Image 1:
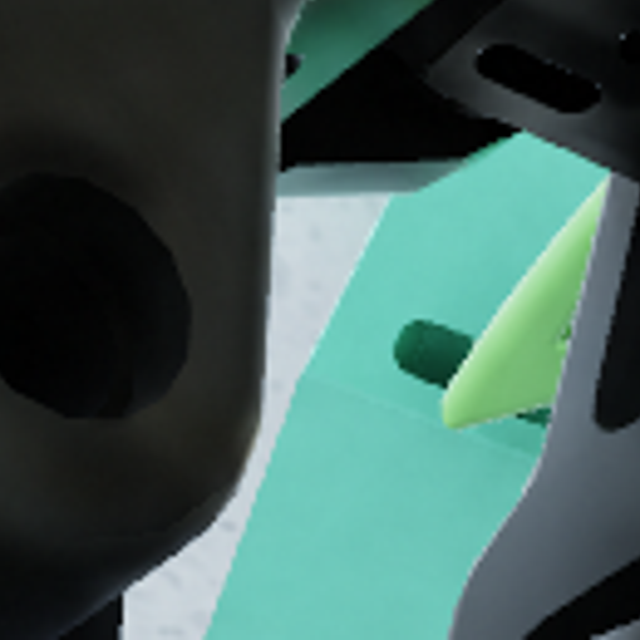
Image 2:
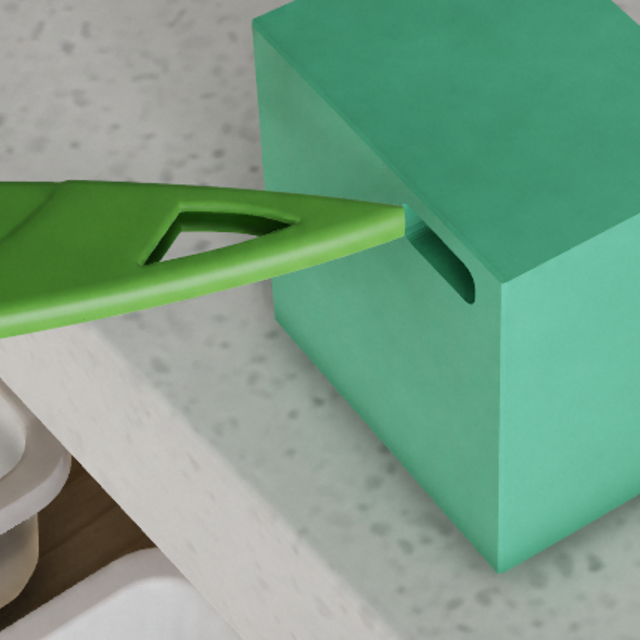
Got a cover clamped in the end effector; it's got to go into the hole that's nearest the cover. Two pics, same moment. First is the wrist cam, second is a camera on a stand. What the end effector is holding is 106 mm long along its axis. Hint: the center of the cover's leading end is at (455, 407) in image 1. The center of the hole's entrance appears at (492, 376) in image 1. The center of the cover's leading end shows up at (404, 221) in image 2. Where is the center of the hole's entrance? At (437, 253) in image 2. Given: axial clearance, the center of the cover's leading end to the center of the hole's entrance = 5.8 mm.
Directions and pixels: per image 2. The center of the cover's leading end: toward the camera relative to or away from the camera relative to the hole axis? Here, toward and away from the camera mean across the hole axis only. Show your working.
Image 2: leading end at (404, 221), hole at (437, 253)
Image 1: leading end at (455, 407), hole at (492, 376)
Let g be the gap along the axis, d the offset away from image 2's camera, and s the offset downward in image 2
s ≈ -5.1 mm
In image 2 it looks 1.7 mm out along the axis: 0.92 g + 0.38 d = 1.7
In image 1 it looks -1.6 mm across the axis (right is positive): 0.61 d - 0.79 s = -1.6
Solving: g = 5.7 mm, d = -9.2 mm
Answer: toward
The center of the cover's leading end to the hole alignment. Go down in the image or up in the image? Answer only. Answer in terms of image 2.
down
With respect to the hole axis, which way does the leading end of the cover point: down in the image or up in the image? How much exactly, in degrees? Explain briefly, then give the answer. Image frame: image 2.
Leading end at (404, 221)
30 mm back along its center line: (139, 240)
If it were straight, that would be at (177, 334)
The difference has a component of 102.9 px up in the image
At about 8.99 px/mm, that's 102.9 / 8.99 = 11.4 mm
Its tail end leans asin(11.4 / 30) = 22° that way, so its leading end points down in the image
Answer: down, 22°
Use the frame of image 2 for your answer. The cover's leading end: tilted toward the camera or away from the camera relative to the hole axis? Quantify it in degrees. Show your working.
If it were straight, the cover would be seen about 68° from end-on
It's seen about 85° from end-on
Its tail end leans 85 - 68 = 17° away from the camera, so its leading end points toward the camera
Answer: toward, 17°
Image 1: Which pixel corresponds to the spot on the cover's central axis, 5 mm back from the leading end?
(503, 376)
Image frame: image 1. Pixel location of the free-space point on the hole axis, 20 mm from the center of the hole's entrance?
(573, 181)
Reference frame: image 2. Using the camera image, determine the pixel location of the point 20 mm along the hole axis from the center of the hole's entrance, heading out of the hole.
(294, 326)
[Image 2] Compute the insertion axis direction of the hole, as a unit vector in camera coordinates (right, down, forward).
[0.81, -0.41, 0.43]
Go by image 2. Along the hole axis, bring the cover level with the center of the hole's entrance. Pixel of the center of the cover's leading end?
(445, 200)
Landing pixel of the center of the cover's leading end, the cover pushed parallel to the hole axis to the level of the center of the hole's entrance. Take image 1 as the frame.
(432, 462)
